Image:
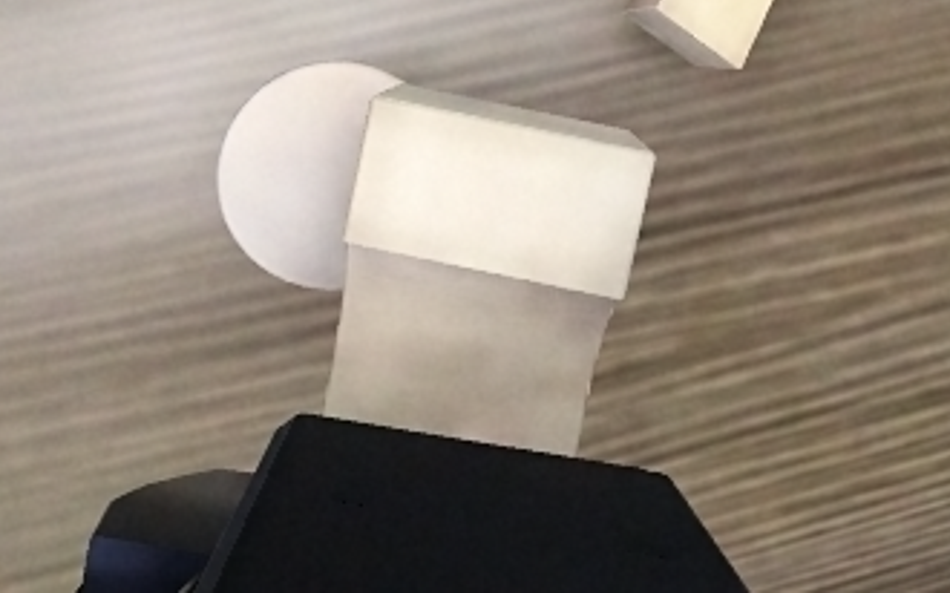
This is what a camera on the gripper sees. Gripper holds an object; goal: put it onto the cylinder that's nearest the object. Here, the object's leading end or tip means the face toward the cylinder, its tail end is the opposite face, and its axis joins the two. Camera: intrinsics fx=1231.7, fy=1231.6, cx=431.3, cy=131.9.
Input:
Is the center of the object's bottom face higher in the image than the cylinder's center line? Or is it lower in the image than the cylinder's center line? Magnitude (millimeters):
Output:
21.1 mm lower
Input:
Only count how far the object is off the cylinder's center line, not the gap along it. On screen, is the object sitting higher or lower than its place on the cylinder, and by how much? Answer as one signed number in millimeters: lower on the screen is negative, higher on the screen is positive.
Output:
-21.1 mm
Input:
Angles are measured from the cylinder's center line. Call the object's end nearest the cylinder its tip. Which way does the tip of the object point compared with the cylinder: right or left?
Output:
Right
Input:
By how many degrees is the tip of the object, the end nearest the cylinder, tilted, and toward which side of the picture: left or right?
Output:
7° to the right
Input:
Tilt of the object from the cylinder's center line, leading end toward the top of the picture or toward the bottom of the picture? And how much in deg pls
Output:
0°
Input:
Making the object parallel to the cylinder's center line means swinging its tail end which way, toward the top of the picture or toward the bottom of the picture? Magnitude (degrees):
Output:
0°
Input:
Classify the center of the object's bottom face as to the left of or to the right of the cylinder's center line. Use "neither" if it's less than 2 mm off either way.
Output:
Right
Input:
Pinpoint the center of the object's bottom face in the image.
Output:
x=463, y=350
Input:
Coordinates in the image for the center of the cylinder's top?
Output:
x=334, y=177
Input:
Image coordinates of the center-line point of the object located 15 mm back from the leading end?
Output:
x=458, y=384
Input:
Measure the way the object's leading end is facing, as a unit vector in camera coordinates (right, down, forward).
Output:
[0.07, -0.07, 1.00]
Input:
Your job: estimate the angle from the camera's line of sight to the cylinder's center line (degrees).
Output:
6
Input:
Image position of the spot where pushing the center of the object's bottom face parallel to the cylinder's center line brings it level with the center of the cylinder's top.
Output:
x=459, y=340
